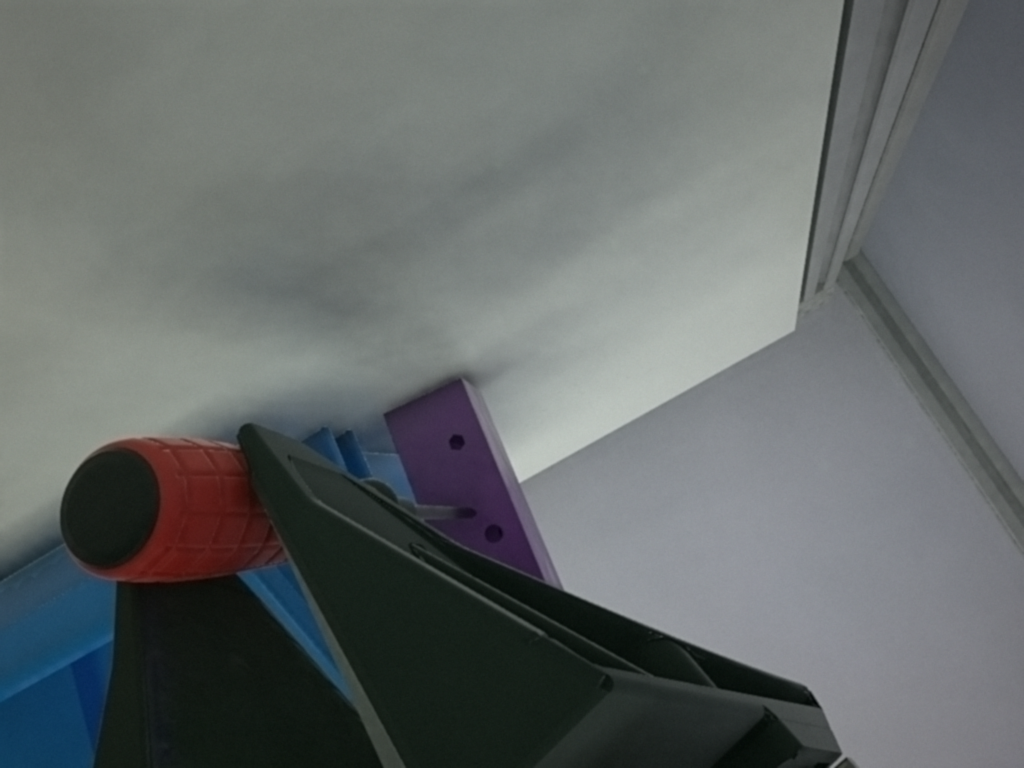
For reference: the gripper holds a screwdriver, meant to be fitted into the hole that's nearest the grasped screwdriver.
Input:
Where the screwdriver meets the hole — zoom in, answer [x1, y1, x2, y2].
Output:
[420, 450, 520, 550]
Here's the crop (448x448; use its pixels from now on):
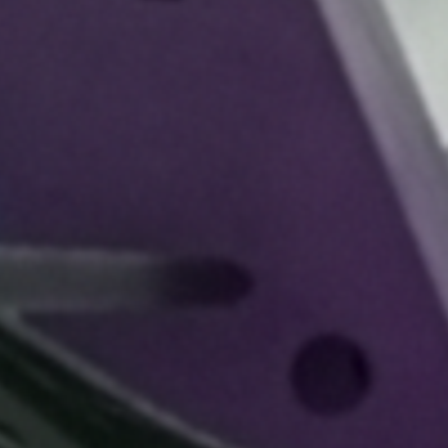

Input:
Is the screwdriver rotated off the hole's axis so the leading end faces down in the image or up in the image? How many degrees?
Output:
down, 1°

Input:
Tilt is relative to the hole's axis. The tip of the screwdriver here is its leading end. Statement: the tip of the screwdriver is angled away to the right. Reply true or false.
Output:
true

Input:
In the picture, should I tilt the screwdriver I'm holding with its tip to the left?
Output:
Yes

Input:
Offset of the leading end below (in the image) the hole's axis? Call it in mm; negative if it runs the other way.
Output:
-7.6

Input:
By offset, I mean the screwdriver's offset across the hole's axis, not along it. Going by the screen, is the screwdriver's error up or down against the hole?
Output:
The error is up on the screen.

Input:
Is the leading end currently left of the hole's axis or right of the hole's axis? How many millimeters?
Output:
left, 6.7 mm

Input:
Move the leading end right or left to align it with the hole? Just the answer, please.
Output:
right
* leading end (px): [246, 283]
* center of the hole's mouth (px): [329, 375]
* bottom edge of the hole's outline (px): [329, 418]
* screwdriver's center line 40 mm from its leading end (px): [69, 280]
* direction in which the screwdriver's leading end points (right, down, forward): [0.26, 0.19, 0.95]

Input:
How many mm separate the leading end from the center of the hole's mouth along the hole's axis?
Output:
Unclear when looking along the axis: probably 0 to 23 mm. A side view would settle it.
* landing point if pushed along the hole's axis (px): [252, 283]
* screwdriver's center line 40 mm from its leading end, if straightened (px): [115, 291]
